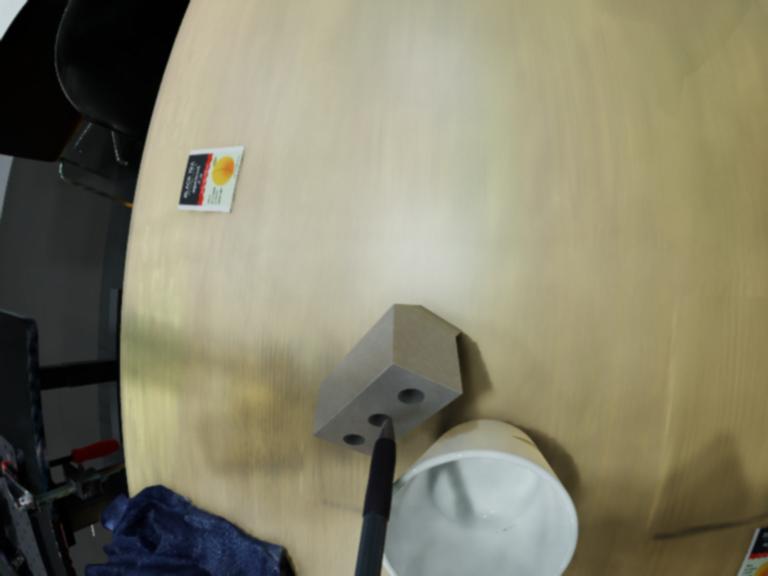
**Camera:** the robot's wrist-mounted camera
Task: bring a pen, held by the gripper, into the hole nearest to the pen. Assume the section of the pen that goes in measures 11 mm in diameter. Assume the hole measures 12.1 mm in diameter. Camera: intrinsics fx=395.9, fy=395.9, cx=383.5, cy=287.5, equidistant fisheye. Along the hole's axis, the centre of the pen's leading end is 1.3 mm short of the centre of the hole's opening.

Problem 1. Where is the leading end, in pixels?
[388, 421]

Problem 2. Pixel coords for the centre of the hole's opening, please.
[380, 420]

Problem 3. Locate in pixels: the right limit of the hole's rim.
[392, 420]

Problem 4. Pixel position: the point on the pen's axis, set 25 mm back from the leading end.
[382, 463]

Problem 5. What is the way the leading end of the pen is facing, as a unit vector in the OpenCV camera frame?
[0.11, -0.51, 0.86]

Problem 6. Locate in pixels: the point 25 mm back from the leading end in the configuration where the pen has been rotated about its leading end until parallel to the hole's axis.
[387, 467]

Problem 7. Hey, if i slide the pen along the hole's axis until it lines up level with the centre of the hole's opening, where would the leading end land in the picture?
[388, 419]

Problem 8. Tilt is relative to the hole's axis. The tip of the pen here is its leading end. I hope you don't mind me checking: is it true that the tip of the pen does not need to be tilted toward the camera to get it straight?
No

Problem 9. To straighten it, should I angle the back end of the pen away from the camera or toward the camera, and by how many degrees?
Away from the camera, 8 degrees

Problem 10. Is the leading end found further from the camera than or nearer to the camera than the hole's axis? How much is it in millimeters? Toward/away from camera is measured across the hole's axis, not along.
Nearer, 1.4 mm

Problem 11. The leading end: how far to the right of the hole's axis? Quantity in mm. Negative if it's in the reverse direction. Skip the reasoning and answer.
4.1

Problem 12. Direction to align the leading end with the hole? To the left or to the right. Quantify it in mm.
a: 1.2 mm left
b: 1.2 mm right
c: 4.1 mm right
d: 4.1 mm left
d

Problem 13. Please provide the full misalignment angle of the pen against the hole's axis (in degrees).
9°
